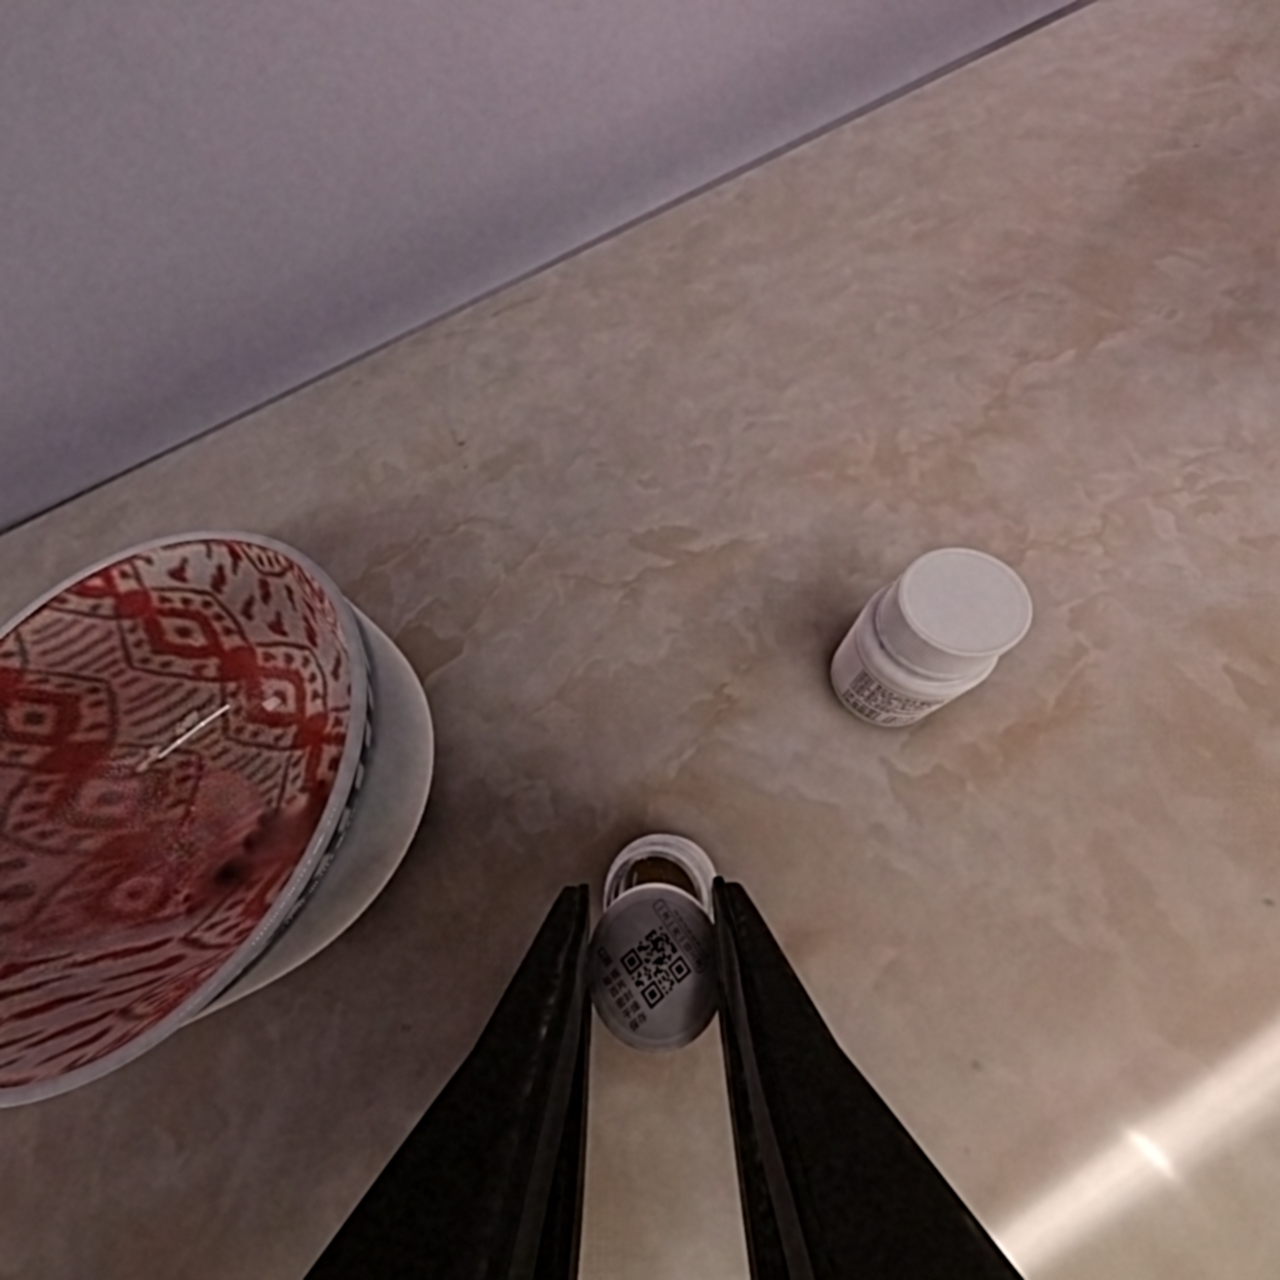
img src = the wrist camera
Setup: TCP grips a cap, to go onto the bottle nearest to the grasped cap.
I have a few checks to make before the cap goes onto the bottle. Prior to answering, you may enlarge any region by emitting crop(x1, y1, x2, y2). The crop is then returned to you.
crop(500, 740, 840, 1080)
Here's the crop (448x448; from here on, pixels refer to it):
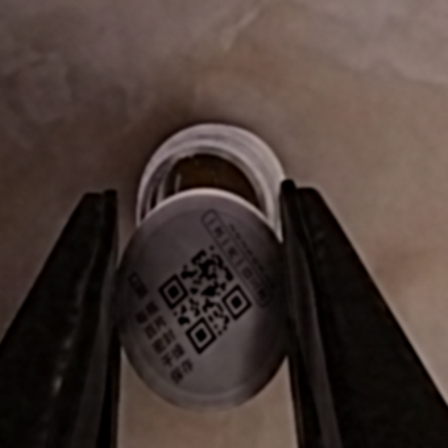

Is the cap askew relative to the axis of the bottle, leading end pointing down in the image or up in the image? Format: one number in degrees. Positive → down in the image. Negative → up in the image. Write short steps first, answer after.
Leading end at [206, 285]
10 mm back along its center line: [205, 295]
If it were straight, that would be at [198, 300]
The difference has a component of 5.4 px up in the image
At about 8.54 px/mm, that's 5.4 / 8.54 = 0.6 mm
Its rear end leans asin(0.6 / 10) = 3° that way, so its leading end points down in the image
So: +3

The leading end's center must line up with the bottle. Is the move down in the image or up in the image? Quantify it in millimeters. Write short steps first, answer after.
Leading end at [206, 285], bottle at [203, 217]
Gap along the axis ≈ 6.9 mm
Pushed straight on, it lands at [210, 275]
Its miss has a component of 58.6 px down in the image
Scale that way ≈ 6.97 px/mm
Offset = 58.6 / 6.97 = 8.4 mm
So: 8.4 mm up

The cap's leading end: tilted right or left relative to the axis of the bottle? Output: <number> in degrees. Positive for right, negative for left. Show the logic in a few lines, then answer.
Leading end at [206, 285]
10 mm back along its center line: [205, 295]
If it were straight, that would be at [198, 300]
The difference has a component of 6.7 px right
At about 7.19 px/mm, that's 6.7 / 7.19 = 0.9 mm
Its rear end leans asin(0.9 / 10) = 5° that way, so its leading end points left
So: -5

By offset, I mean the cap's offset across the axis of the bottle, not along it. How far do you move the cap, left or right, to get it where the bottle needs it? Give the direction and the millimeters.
1.1 mm left

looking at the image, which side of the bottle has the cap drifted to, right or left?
right

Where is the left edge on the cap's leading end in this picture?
[120, 283]

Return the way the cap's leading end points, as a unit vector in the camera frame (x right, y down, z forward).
[0.04, 0.44, 0.90]

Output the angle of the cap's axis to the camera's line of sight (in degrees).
7
